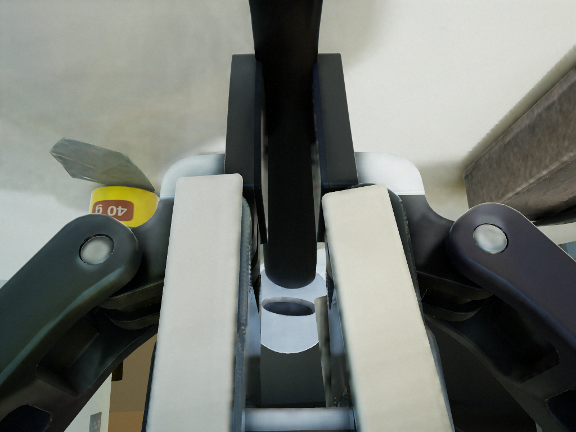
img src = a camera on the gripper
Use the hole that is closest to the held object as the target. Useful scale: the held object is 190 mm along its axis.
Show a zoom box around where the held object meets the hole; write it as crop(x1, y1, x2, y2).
crop(200, 190, 380, 370)
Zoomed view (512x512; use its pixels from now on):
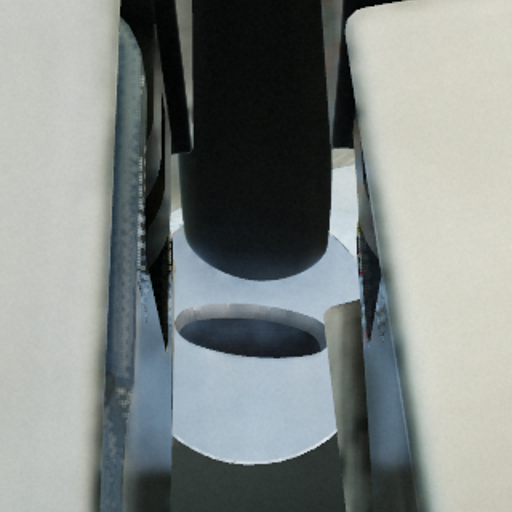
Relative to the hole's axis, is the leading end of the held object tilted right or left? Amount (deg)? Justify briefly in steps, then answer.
Leading end at (255, 274)
50 mm back along its center line: (258, 54)
If it were straight, that would be at (268, 205)
The difference has a component of 9.0 px left
At about 9.51 px/mm, that's 9.0 / 9.51 = 0.9 mm
Its rear end leans asin(0.9 / 50) = 1° that way, so its leading end points right
So: Right, 1 degree
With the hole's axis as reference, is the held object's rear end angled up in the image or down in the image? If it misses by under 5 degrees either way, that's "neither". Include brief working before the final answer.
Leading end at (255, 274)
50 mm back along its center line: (258, 54)
If it were straight, that would be at (268, 205)
The difference has a component of 157.9 px up in the image
At about 9.22 px/mm, that's 157.9 / 9.22 = 17.1 mm
Its rear end leans asin(17.1 / 50) = 20° that way, so its leading end points down in the image
So: Up
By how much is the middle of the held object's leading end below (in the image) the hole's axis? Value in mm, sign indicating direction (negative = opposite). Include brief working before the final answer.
Leading end at (255, 274), hole at (252, 330)
Gap along the axis ≈ 12.9 mm
Pushed straight in, it lands at (253, 286)
Its miss has a component of 44.2 px up in the image
Scale that way ≈ 6.82 px/mm
Offset = 44.2 / 6.82 = 6.5 mm
So: -6.5
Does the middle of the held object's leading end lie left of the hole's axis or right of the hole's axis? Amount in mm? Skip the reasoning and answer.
Right, 0.1 mm
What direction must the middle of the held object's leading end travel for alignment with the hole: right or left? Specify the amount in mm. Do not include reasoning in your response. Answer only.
Left, 0.1 mm
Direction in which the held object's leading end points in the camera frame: [0.00, 0.60, 0.80]
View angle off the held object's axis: 28 degrees
